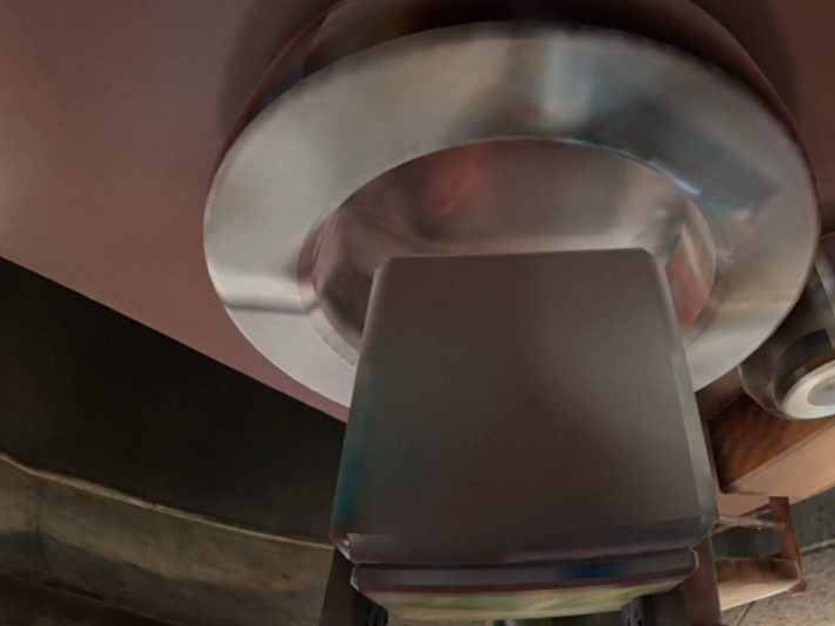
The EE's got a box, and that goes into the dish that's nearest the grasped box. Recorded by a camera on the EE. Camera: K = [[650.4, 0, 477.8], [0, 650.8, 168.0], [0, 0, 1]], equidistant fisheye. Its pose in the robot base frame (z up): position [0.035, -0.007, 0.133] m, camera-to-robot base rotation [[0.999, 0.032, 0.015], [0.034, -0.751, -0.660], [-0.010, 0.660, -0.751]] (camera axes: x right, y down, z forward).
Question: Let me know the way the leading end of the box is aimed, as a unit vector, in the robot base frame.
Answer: [-0.03, 0.08, -1.00]
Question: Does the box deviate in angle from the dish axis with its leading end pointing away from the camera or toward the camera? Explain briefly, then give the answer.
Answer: Leading end at [515, 327]
50 mm back along its center line: [526, 544]
If it were straight, that would be at [520, 540]
The difference has a component of 5.3 px away from the camera
At about 1.36 px/mm, that's 5.3 / 1.36 = 3.9 mm
Its back end leans asin(3.9 / 50) = 4° that way, so its leading end points toward the camera
Answer: toward
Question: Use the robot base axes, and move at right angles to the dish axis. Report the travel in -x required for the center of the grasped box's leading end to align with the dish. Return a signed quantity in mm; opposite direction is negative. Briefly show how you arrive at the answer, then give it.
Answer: Move right ≈ 0.2 mm, along [1.00, 0.10, 0.00]
Move away from the camera ≈ 8.1 mm, along [0.10, -1.00, 0.00]
x: 0.2 × 1.0 + 8.1 × 0.1 = 1.0 mm
Answer: -1.0
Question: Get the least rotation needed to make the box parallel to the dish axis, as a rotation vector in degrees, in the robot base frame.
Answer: [-4, -2, 0]
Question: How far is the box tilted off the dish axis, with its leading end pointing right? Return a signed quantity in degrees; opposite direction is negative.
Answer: -1
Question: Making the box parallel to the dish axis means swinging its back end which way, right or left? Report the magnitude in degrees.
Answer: left, 1 deg
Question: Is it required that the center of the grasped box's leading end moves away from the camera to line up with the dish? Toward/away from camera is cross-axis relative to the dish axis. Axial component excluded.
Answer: yes
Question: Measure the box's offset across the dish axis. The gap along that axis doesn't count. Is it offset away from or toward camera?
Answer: Toward
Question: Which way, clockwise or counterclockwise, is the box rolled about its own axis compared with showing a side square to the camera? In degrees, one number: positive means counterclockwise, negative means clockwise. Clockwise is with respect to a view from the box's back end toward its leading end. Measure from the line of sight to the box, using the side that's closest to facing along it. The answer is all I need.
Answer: -1
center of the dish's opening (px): [515, 307]
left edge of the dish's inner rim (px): [305, 310]
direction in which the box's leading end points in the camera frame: [-0.02, -0.72, 0.70]
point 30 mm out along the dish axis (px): [518, 415]
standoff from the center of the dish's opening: 11.6 mm
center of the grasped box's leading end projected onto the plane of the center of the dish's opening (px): [513, 288]
